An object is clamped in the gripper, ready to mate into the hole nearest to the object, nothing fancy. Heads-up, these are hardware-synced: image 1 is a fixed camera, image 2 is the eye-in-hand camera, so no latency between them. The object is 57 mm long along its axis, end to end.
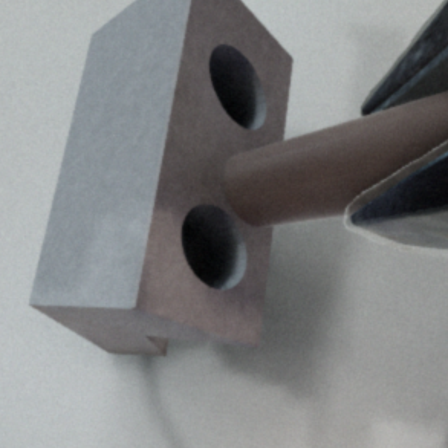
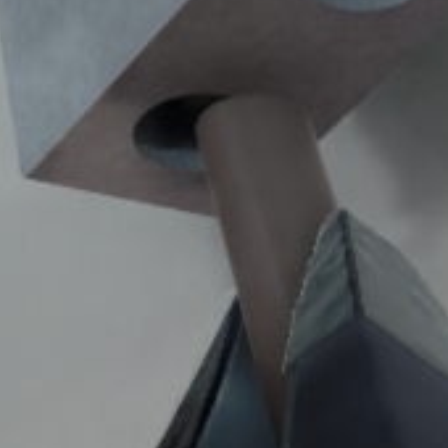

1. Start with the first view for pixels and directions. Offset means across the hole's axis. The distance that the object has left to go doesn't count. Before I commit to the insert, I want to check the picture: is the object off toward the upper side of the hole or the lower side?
It's off toward the upper side in the picture.
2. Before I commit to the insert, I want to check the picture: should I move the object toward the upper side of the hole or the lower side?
Move it toward the lower side in the picture.
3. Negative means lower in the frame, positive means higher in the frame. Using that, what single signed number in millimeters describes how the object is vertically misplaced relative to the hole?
+8.9 mm
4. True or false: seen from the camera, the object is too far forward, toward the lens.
False
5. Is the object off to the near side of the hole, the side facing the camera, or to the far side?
far
